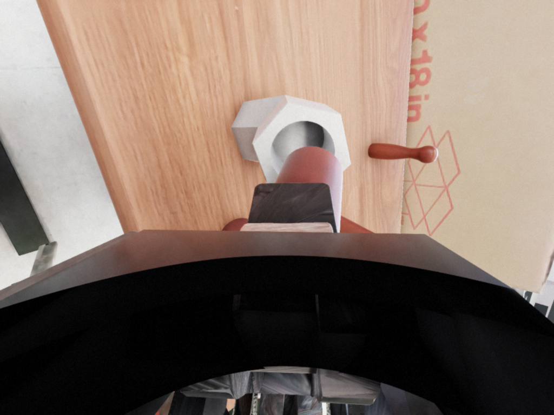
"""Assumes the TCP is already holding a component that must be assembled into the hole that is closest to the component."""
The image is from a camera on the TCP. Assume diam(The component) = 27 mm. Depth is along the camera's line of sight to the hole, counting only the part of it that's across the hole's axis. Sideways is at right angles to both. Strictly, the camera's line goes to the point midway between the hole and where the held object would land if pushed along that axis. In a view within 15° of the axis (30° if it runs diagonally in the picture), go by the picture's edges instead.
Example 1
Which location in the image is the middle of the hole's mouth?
(302, 154)

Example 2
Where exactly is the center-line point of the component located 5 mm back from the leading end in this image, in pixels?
(310, 180)

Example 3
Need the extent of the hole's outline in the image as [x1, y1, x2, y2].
[270, 120, 334, 184]

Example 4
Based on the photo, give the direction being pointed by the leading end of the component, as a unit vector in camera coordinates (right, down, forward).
[0.22, -0.60, 0.77]

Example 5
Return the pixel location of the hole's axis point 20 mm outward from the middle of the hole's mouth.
(306, 166)

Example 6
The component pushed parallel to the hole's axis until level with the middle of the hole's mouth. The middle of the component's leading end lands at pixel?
(307, 160)

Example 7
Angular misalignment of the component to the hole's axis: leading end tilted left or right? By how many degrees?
right, 16°

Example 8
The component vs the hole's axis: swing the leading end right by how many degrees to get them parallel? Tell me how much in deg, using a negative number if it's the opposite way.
-16

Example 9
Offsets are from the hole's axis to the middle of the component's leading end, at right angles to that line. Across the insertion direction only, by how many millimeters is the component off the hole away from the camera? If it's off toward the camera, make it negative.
+4 mm

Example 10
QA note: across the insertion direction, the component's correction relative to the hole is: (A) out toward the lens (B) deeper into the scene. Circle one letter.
A
